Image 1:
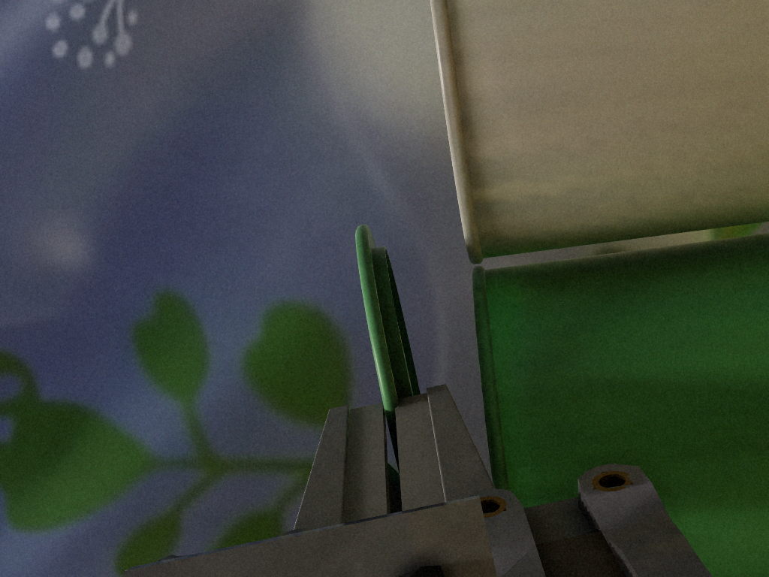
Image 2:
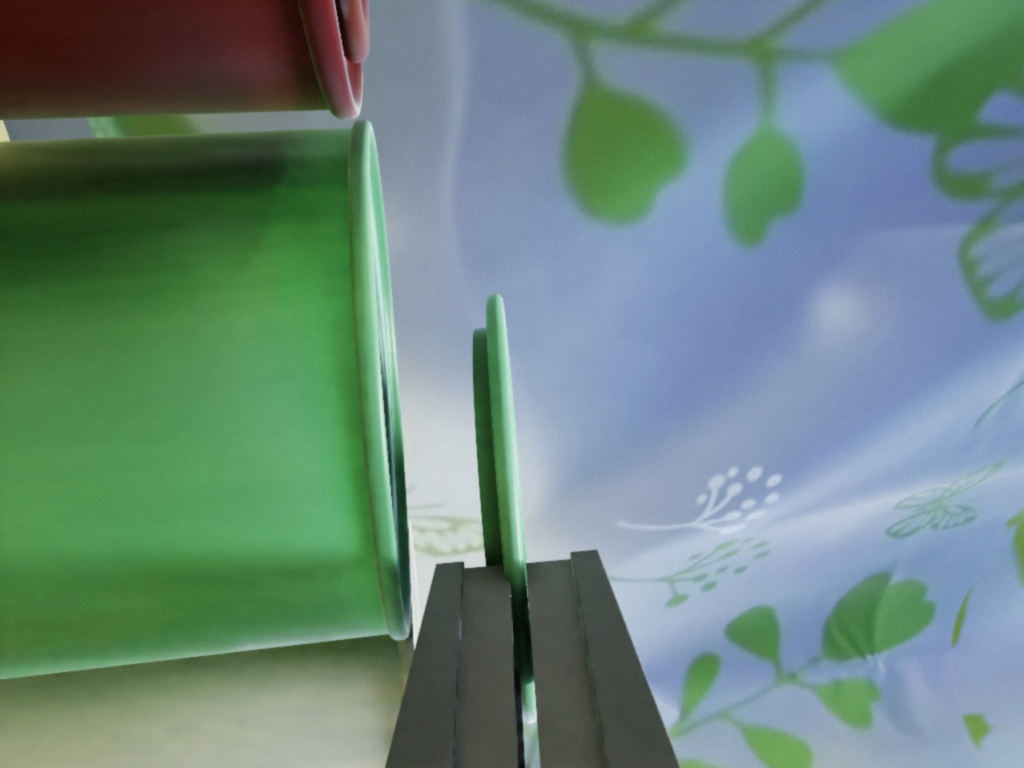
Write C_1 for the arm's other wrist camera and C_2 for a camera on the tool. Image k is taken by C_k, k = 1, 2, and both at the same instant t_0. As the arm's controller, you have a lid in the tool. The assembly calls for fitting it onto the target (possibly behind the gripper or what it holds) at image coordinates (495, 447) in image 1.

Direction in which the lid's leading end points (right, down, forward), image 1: [0.98, -0.21, -0.04]
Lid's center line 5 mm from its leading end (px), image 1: (395, 384)
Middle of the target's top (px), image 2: (392, 380)
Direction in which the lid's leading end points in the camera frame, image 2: [-1.00, 0.09, 0.01]
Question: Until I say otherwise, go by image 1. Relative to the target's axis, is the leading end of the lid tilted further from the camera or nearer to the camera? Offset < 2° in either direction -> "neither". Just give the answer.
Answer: Further
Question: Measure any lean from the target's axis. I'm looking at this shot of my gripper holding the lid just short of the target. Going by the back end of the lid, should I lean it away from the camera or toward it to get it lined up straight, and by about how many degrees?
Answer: Away from the camera, 4°
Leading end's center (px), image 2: (490, 502)
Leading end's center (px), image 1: (414, 381)
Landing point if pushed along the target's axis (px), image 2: (402, 510)
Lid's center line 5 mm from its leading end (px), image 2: (513, 500)
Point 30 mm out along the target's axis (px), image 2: (533, 370)
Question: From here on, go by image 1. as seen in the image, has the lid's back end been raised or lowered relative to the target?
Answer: it's been lowered.
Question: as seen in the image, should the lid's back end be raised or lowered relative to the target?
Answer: it should be raised.
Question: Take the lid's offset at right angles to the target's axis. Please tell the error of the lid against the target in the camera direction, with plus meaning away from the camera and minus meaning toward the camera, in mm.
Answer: -18.6 mm
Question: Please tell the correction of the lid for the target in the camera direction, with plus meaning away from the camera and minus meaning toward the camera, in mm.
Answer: +18.6 mm
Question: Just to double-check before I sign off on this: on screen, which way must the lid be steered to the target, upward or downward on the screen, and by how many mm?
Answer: Downward, 20.3 mm
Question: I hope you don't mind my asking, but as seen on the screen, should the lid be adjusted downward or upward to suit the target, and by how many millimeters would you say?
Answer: Downward, 20.3 mm
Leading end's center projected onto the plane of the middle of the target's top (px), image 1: (484, 373)
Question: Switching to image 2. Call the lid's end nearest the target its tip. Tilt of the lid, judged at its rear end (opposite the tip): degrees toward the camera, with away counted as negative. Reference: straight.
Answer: 7°
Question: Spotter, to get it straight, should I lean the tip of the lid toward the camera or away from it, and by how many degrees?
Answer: Toward the camera, 7°
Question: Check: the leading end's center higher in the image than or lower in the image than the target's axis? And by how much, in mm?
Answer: Lower, 27.3 mm
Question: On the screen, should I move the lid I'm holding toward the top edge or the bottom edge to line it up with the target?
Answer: top
